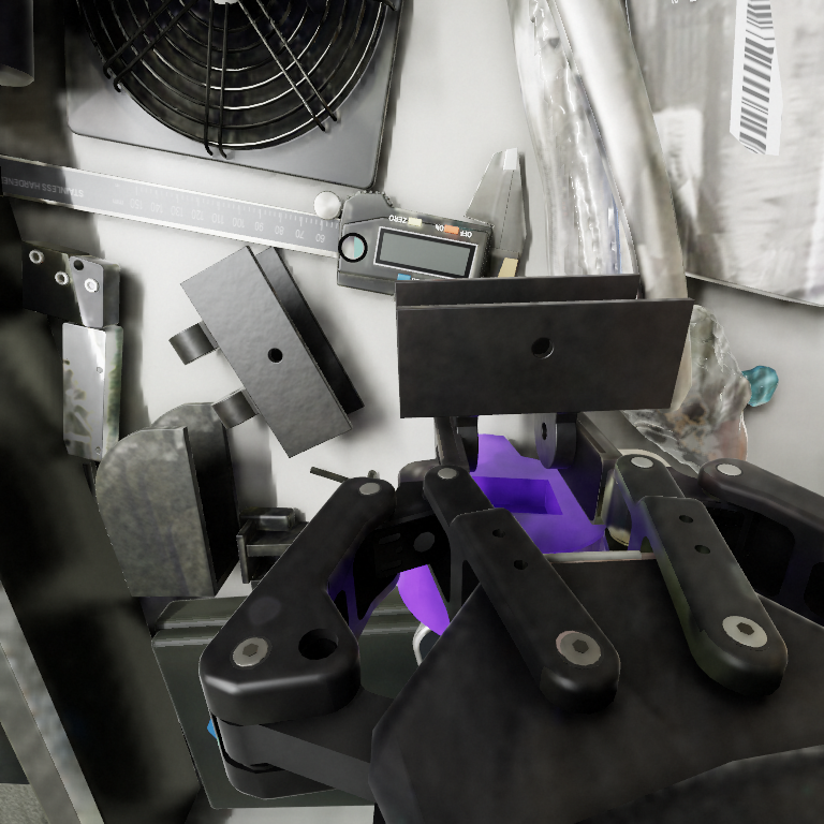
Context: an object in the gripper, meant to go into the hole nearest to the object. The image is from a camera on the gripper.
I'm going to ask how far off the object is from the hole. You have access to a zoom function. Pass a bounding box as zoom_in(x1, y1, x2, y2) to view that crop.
zoom_in(330, 190, 760, 620)
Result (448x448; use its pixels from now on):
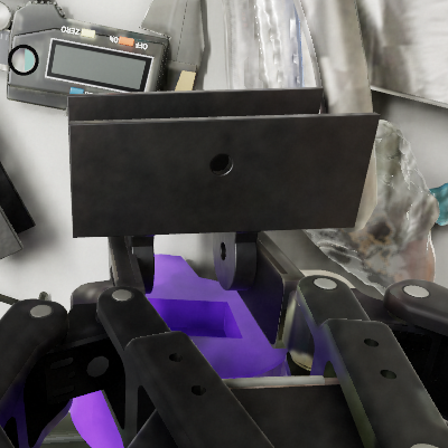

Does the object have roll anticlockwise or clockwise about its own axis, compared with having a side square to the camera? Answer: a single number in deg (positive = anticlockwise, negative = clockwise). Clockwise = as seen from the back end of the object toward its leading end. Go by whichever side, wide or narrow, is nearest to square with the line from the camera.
14

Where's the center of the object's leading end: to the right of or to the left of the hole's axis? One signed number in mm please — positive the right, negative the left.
0

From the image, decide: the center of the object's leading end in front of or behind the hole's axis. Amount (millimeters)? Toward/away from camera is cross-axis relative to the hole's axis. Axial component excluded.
in front, 8 mm

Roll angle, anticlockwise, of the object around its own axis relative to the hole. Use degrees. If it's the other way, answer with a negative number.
6

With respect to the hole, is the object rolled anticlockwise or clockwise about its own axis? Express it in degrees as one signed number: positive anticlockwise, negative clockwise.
6

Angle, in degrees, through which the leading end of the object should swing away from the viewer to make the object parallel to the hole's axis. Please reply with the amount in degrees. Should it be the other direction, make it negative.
-8

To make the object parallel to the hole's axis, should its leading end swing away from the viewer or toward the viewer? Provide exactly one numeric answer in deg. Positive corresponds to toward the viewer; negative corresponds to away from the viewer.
8

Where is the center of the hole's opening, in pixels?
[179, 316]

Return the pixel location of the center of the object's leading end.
[183, 285]

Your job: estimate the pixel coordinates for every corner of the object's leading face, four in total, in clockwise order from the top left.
[124, 278], [234, 274], [245, 293], [129, 298]

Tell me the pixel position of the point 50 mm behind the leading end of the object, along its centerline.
[195, 132]

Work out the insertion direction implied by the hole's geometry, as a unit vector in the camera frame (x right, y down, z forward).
[-0.02, 0.95, 0.32]

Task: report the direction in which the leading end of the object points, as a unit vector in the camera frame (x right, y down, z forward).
[0.02, 0.89, 0.45]

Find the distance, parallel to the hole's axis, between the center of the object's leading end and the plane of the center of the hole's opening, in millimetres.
15 mm

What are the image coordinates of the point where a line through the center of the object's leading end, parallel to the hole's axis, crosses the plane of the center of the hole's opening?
[179, 328]

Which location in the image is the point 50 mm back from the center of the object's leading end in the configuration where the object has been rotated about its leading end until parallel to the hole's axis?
[198, 127]

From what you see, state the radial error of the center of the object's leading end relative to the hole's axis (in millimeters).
8 mm
